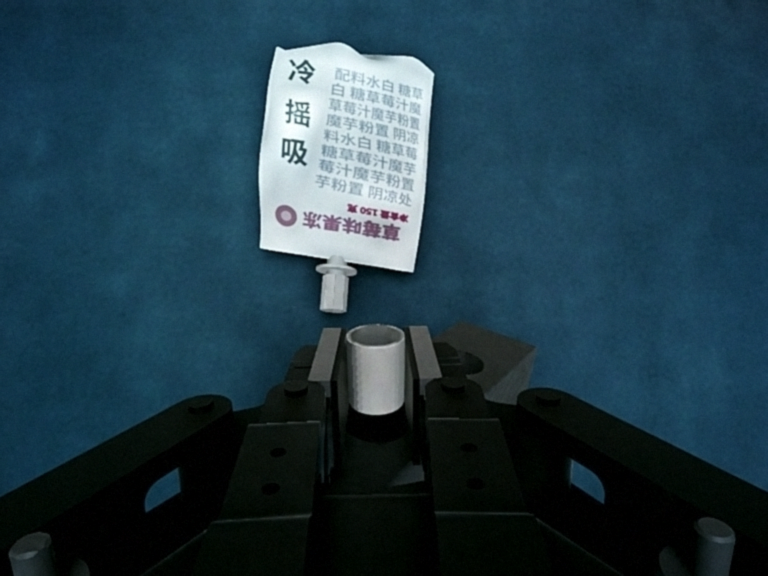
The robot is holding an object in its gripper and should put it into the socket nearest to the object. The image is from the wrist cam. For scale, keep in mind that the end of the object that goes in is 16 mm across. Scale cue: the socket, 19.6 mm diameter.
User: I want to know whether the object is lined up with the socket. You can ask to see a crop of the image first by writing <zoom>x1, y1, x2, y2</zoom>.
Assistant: <zoom>300, 270, 490, 460</zoom>
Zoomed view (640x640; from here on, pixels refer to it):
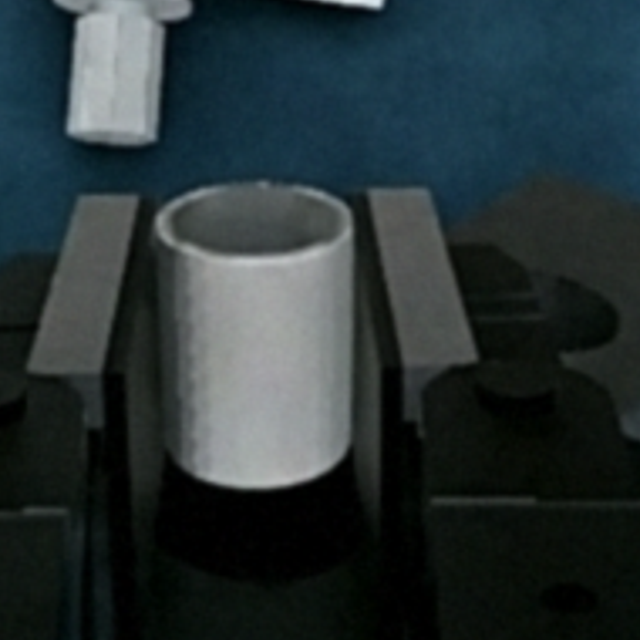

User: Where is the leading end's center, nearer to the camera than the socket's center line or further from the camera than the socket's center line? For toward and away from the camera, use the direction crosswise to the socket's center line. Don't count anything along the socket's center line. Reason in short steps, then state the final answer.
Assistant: Leading end at [257, 441], socket at [251, 510]
Gap along the axis ≈ 5.8 mm
Pushed straight in, it lands at [249, 499]
Its miss has a component of 10.8 px further from the camera
Scale that way ≈ 6.57 px/mm
Offset = 10.8 / 6.57 = 1.6 mm
=> Further

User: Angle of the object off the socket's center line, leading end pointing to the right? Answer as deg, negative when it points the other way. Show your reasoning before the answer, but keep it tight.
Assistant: Leading end at [257, 441]
20 mm back along its center line: [255, 224]
If it were straight, that would be at [285, 228]
The difference has a component of 30.6 px to the left
At about 12.3 px/mm, that's 30.6 / 12.3 = 2.5 mm
Its back end leans asin(2.5 / 20) = 7° that way, so its leading end points to the right
=> +7
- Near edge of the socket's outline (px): [242, 579]
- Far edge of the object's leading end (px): [263, 396]
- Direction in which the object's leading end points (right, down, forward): [0.01, 0.95, 0.32]
